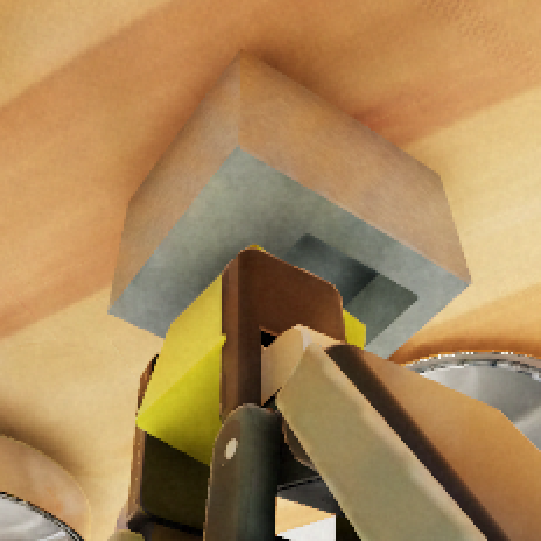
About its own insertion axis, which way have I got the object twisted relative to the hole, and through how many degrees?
Clockwise, through 3 degrees.

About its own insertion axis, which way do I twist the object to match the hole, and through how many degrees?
Counterclockwise, through 3 degrees.

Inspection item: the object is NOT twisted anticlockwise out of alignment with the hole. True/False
True

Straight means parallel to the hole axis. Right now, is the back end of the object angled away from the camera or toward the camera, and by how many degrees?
Toward the camera, 6 degrees

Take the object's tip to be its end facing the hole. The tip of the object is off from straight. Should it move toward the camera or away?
toward

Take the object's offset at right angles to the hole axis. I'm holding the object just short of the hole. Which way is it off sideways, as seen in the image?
Left.

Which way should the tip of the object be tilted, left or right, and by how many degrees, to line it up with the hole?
Left, 9 degrees

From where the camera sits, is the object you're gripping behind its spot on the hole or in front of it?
In front
